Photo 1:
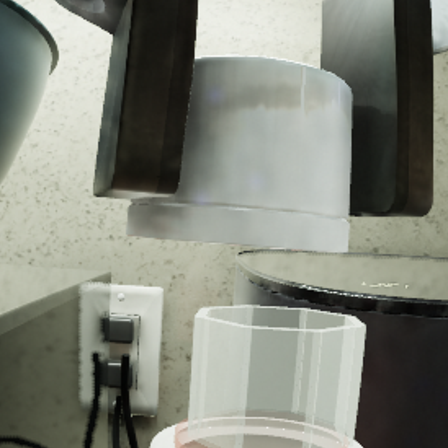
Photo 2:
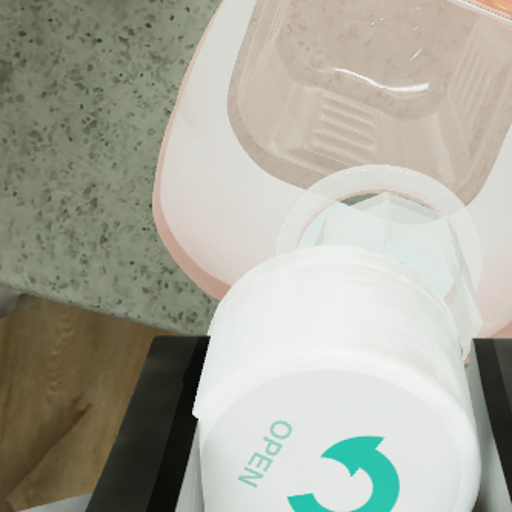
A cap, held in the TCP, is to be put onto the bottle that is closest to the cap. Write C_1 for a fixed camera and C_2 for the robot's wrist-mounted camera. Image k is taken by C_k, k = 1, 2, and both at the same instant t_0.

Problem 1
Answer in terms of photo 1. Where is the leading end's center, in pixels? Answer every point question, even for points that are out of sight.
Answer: (236, 244)
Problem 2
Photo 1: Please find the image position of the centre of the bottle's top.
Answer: (280, 316)
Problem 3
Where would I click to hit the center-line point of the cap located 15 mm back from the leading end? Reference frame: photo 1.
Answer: (244, 138)
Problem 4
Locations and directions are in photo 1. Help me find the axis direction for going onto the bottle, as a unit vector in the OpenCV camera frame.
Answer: [-0.05, 1.00, 0.00]
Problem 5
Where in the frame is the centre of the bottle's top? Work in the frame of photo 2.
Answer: (389, 324)
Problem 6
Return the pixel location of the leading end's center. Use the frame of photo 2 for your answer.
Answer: (333, 356)
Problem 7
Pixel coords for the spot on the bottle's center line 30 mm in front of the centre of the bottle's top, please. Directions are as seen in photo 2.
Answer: (394, 467)
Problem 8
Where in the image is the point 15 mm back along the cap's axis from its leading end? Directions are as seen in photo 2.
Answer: (330, 430)
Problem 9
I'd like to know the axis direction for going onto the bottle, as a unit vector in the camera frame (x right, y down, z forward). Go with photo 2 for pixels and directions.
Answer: [0.01, -0.34, 0.94]
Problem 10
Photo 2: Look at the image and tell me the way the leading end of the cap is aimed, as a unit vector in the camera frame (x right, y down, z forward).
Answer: [-0.01, -0.35, 0.94]
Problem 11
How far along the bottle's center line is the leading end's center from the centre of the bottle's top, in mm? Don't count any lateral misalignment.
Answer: 10 mm
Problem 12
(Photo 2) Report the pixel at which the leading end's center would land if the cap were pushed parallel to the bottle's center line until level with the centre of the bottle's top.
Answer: (337, 317)
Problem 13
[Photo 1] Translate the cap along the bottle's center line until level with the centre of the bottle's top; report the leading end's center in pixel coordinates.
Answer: (232, 315)
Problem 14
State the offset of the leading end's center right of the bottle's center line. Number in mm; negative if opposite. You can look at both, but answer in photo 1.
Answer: -7
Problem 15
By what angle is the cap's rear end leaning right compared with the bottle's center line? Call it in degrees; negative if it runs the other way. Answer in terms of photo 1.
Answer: +1.2
